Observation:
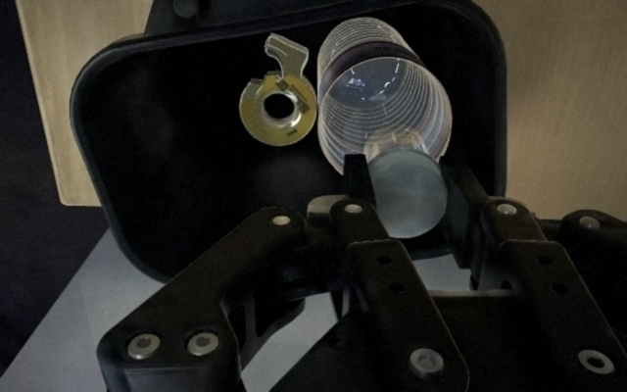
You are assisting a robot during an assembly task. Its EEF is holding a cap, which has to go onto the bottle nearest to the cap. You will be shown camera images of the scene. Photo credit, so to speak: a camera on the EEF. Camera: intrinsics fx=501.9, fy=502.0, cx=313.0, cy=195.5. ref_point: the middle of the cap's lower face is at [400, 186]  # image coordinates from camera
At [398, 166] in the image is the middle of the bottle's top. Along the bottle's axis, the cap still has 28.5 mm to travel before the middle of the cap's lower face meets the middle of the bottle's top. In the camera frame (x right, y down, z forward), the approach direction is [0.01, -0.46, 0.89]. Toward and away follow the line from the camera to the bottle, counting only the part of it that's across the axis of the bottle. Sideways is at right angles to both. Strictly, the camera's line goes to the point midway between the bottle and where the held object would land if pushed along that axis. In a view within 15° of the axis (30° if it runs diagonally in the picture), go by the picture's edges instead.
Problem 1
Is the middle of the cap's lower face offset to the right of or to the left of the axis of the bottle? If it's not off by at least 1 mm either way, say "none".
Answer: Left

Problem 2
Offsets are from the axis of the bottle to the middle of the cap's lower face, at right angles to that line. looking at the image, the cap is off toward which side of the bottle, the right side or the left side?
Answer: the left side

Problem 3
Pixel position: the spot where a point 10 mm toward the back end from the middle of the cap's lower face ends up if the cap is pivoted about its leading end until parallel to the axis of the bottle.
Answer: [405, 200]

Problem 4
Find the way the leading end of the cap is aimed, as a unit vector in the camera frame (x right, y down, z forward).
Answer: [0.00, -0.47, 0.88]

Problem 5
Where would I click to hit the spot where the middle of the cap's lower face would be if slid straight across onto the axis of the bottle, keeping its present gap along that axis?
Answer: [410, 200]

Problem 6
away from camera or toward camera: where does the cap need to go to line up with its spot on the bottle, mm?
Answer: away from camera, 6.2 mm

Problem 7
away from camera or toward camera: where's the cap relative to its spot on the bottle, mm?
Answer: toward camera, 6.2 mm

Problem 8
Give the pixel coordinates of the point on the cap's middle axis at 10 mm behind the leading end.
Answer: [405, 200]

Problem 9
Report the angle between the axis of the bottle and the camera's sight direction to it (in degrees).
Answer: 25.7

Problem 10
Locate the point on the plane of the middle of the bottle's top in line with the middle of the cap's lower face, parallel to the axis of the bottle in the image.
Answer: [389, 154]
